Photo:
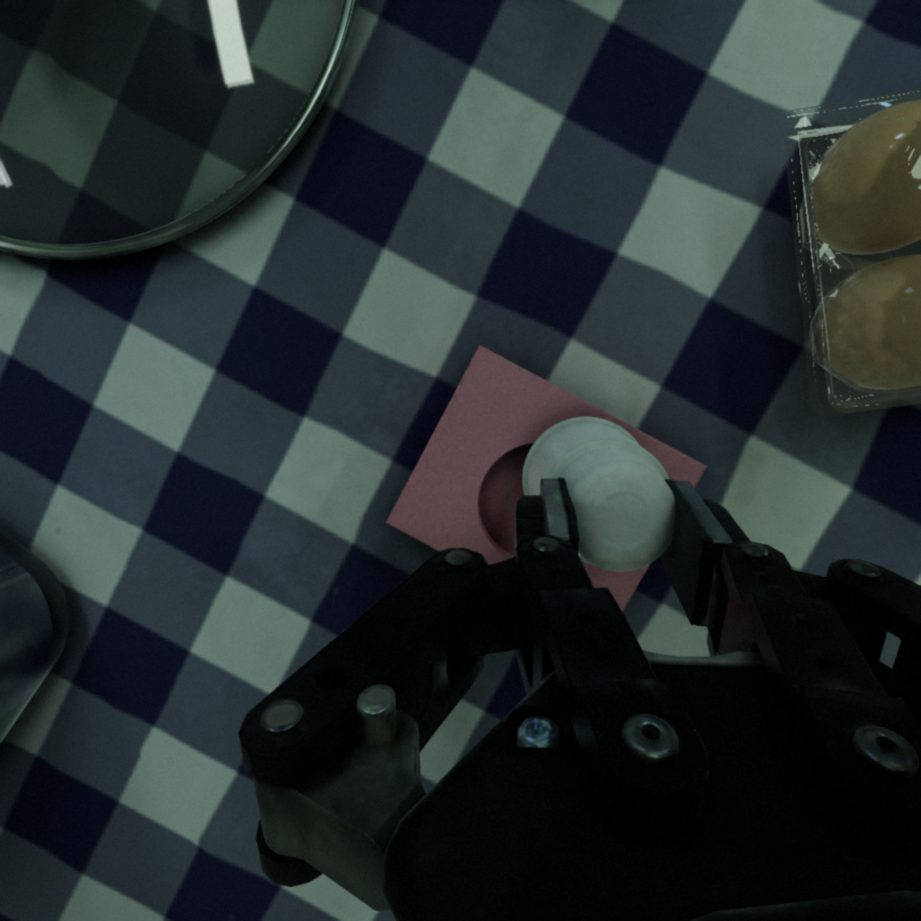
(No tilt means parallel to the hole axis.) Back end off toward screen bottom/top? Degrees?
Toward screen bottom, 2°
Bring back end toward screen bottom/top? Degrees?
Toward screen top, 2°
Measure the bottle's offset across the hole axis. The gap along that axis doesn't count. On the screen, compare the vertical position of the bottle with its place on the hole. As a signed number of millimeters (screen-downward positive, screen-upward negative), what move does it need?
+10.6 mm
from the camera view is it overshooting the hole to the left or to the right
to the right
